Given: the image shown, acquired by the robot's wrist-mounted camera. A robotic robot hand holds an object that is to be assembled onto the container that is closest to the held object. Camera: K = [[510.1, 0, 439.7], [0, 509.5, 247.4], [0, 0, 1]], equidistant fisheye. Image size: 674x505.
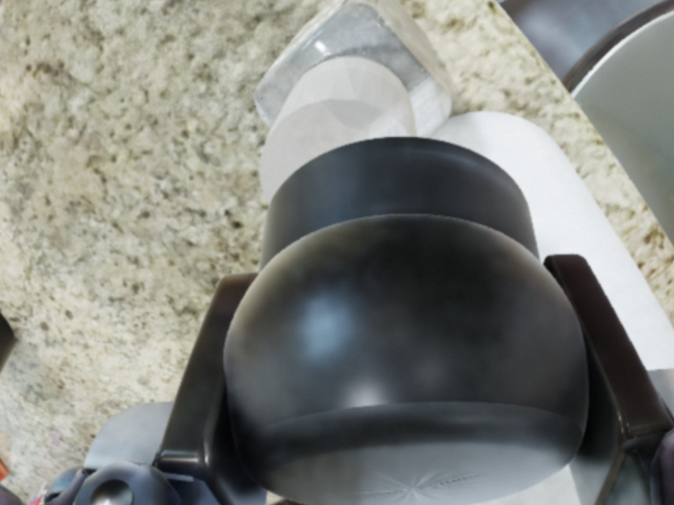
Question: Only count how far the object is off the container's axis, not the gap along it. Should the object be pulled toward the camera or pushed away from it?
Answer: pushed
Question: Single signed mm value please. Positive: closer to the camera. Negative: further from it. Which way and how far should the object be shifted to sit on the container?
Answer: -8.8
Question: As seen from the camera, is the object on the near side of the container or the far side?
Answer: near
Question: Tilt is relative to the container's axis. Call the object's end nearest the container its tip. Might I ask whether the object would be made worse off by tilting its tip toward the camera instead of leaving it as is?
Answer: Yes
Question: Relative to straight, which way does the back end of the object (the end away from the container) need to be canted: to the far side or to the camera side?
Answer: Camera side
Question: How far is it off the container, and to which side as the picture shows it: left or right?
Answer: 13.0 mm to the right
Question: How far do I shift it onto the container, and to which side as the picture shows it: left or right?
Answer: 13.0 mm to the left
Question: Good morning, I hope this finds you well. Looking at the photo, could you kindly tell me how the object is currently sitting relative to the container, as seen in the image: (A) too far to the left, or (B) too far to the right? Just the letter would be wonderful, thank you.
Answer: B
